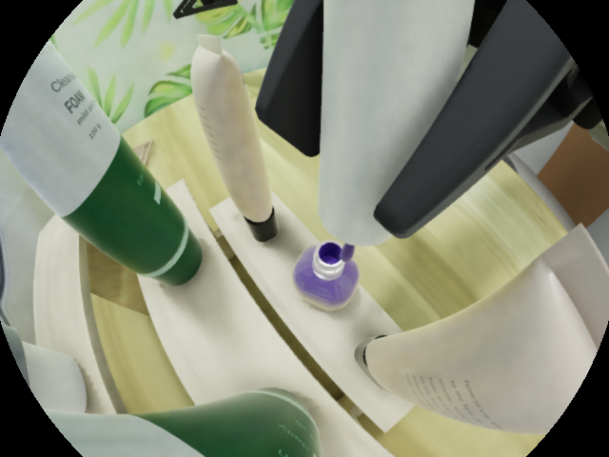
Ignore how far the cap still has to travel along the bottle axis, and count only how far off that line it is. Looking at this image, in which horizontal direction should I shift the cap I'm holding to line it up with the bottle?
To the left.
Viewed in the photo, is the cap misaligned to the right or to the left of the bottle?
Right
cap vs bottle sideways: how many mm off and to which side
6 mm, right
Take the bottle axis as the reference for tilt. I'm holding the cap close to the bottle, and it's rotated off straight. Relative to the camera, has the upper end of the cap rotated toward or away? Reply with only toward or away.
toward
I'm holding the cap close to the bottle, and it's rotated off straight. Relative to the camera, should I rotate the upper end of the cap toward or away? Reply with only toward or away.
away
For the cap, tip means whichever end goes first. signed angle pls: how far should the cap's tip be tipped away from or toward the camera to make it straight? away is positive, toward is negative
-2°
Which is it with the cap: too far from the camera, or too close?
Too close to the camera, 6 mm.
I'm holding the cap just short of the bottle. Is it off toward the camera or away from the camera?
It's off toward the camera.
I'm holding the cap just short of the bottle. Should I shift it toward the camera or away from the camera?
I should shift it away from the camera.
